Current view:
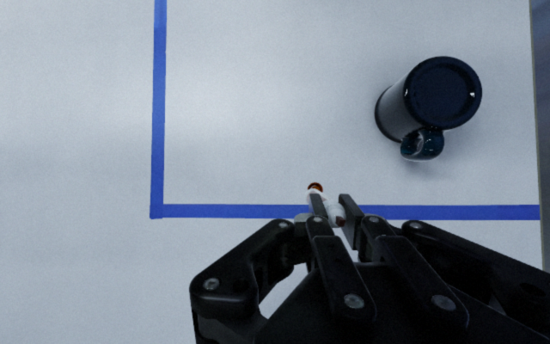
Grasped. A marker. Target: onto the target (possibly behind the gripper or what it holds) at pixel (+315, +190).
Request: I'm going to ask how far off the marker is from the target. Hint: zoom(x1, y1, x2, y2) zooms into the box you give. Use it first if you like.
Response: zoom(270, 140, 370, 240)
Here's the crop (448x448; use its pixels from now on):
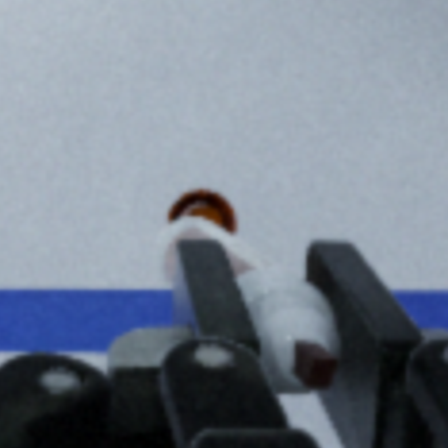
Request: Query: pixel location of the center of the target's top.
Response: [204, 225]
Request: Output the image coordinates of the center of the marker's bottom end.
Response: [191, 254]
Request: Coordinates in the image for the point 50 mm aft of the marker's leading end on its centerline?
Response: [231, 290]
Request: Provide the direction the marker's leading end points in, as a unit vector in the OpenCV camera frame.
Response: [0.02, -0.03, 1.00]
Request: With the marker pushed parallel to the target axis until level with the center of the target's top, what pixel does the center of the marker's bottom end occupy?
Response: [181, 246]
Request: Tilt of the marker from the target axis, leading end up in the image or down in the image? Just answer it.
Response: up
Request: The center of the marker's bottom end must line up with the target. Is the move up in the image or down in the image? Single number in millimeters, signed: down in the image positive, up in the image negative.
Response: -5.5
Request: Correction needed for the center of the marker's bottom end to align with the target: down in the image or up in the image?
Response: up
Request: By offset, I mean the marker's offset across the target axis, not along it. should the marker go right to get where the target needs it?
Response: yes
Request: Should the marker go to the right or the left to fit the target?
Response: It should go to the right.
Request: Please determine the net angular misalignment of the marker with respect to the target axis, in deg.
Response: 5 degrees
